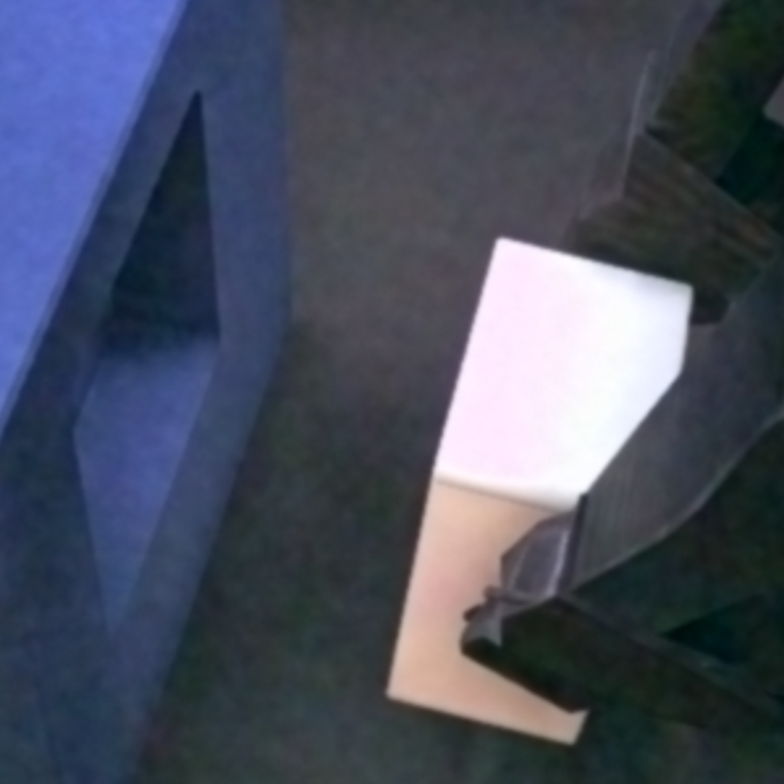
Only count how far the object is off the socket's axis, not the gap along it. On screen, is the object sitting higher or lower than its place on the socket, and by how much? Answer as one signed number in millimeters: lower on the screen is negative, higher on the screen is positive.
-4.3 mm
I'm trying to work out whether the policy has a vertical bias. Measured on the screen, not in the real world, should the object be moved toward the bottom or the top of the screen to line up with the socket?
Top
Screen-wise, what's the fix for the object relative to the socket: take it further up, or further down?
Take it further up on the screen.
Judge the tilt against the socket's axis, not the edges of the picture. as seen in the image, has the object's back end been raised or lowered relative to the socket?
it's been lowered.
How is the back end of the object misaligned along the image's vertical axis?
Tilted down
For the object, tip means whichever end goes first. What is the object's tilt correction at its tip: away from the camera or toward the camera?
The tip needs 4° away from the camera.
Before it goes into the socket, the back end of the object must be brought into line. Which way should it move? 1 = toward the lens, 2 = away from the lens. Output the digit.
1
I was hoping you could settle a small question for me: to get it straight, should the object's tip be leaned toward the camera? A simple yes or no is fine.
No
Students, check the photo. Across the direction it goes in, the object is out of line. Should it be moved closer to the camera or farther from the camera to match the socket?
Closer
